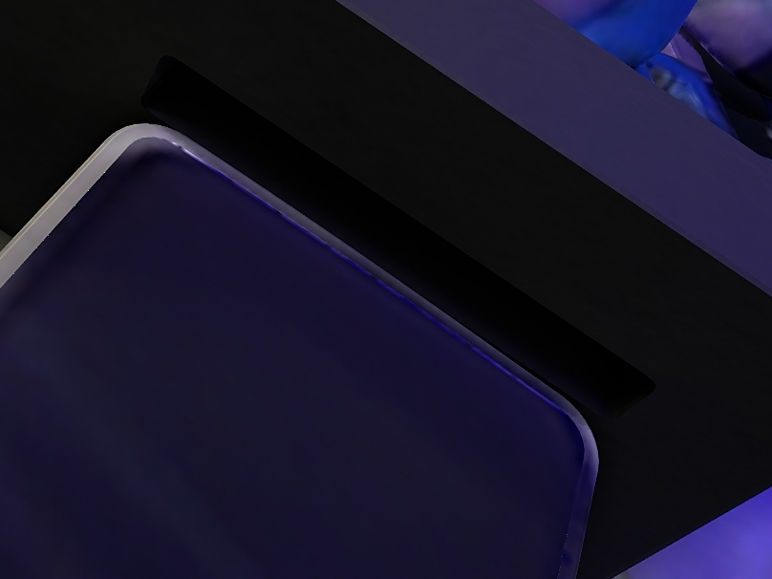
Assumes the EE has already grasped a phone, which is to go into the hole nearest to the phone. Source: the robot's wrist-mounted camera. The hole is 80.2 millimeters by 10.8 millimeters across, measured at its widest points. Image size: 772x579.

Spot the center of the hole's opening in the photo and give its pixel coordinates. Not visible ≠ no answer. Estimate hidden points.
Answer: (394, 242)
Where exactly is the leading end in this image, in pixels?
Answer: (363, 280)
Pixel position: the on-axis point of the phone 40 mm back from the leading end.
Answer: (247, 508)
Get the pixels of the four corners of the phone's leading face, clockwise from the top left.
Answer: (169, 116), (587, 405), (546, 433), (146, 158)
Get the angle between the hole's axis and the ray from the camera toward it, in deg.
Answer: 41°
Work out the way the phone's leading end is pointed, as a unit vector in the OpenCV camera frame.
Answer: [0.38, -0.60, 0.71]
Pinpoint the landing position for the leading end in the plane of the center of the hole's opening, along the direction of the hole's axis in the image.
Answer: (367, 272)
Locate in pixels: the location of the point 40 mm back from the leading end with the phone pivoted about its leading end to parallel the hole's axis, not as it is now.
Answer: (253, 500)
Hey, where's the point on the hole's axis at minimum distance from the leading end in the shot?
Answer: (390, 250)
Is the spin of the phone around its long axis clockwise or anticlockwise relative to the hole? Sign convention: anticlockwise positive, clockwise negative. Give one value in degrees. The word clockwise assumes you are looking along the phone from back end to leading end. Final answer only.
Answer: -1
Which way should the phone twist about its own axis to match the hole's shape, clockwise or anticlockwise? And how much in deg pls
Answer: Anticlockwise, 1°
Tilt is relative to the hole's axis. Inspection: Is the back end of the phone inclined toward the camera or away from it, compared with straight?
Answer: The back end is inclined 3° away from the camera.
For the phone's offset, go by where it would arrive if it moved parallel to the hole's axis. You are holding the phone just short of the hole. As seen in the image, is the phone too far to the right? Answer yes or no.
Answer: No
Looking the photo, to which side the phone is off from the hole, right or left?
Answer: Left
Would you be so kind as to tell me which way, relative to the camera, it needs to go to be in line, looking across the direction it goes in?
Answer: Toward the camera
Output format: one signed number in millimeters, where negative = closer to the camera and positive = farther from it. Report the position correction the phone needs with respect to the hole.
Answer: -7.2
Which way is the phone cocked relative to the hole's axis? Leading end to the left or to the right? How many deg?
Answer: 0°
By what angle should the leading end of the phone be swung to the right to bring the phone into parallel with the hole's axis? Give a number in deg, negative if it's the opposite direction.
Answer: 0
